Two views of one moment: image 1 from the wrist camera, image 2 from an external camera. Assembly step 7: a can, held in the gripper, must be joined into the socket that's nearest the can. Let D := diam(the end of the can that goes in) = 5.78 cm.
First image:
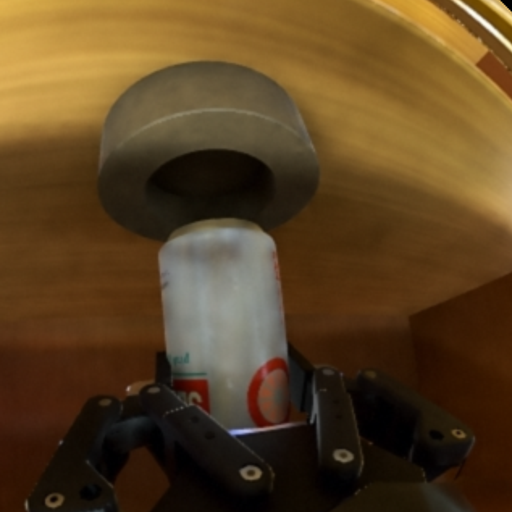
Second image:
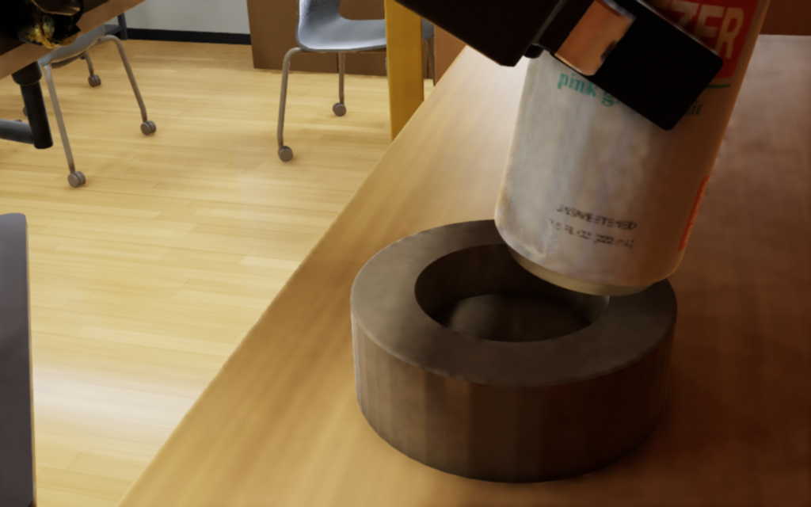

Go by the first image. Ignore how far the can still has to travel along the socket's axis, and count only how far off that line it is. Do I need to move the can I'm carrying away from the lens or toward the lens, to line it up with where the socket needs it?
I need to move it toward the lens.
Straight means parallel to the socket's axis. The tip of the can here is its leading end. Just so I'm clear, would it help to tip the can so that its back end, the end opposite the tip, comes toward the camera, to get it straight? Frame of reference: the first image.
Yes
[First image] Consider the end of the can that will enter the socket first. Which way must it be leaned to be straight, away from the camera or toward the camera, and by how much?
Away from the camera, 10°
